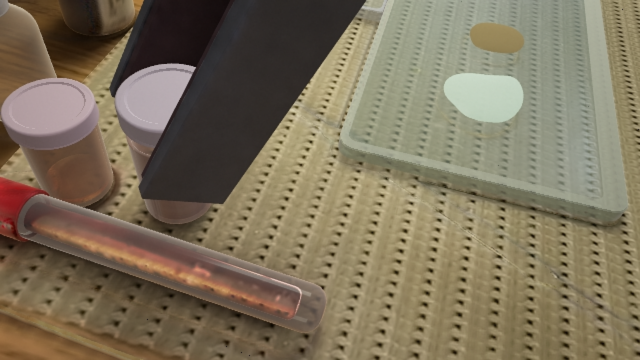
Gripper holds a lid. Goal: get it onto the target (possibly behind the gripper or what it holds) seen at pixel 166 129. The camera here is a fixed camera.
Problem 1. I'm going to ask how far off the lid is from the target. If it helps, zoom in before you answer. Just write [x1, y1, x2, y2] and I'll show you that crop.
[20, 20, 300, 300]
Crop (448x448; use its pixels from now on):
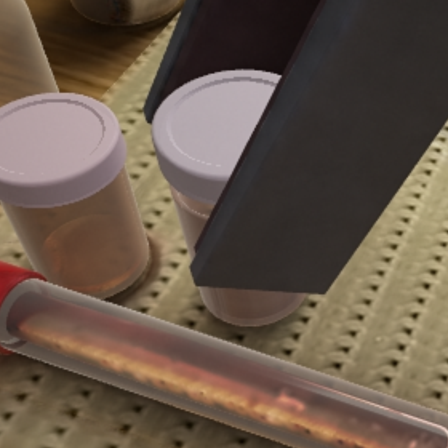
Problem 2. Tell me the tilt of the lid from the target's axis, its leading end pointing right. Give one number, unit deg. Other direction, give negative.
1
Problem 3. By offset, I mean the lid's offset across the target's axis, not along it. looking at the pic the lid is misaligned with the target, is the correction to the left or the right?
to the left
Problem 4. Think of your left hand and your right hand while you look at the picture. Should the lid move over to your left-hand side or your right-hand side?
It should move over to the left-hand side.
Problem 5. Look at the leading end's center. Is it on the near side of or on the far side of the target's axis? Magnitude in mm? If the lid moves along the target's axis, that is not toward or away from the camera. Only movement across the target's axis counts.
Near side, 12 mm
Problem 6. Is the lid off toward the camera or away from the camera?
toward the camera
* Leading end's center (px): (242, 148)
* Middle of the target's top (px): (235, 175)
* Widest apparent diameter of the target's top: 130 px
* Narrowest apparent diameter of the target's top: 88 px
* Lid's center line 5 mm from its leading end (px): (237, 122)
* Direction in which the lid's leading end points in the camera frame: [-0.07, 0.64, 0.76]
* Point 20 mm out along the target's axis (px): (216, 81)
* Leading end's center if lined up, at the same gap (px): (219, 97)
